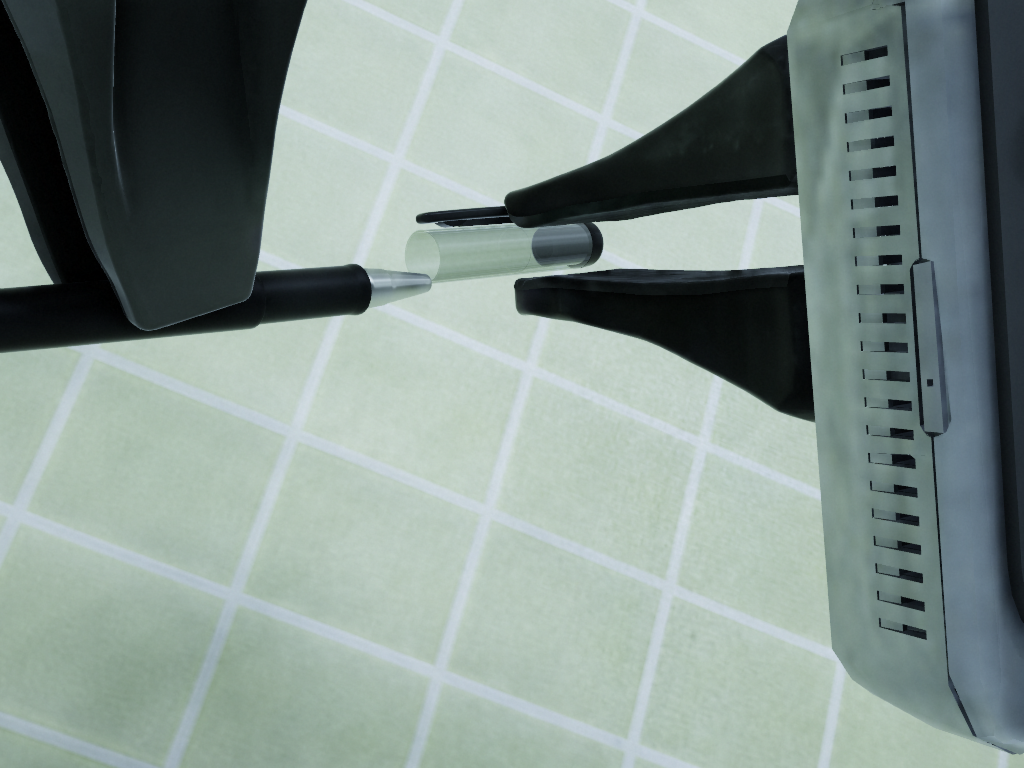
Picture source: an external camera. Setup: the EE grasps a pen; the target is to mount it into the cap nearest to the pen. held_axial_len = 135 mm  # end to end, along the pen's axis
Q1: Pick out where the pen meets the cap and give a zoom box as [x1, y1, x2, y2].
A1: [290, 160, 600, 470]
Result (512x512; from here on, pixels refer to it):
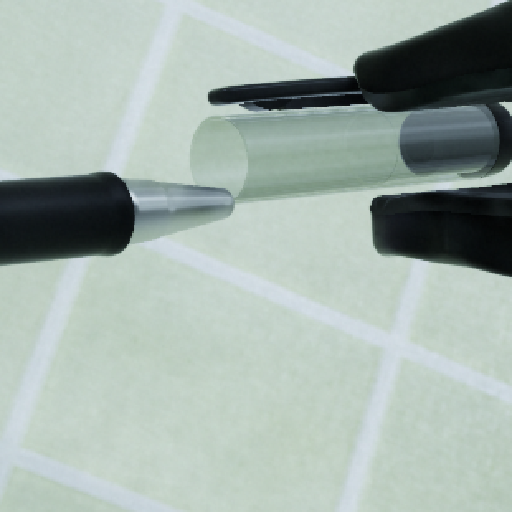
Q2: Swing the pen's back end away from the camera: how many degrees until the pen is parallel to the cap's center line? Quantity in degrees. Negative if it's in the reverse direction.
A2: 0
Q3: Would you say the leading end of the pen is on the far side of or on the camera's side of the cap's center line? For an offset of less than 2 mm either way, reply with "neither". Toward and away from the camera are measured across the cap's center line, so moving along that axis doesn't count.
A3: camera's side
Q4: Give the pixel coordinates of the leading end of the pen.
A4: [225, 203]
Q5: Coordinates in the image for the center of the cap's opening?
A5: [218, 160]
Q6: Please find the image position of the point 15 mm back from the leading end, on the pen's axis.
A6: [112, 213]
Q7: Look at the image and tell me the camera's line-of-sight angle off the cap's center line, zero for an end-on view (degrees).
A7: 49
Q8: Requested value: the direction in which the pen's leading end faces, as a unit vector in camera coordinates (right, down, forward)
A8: [0.72, -0.11, 0.69]
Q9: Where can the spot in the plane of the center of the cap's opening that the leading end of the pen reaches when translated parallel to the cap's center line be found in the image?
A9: [263, 199]
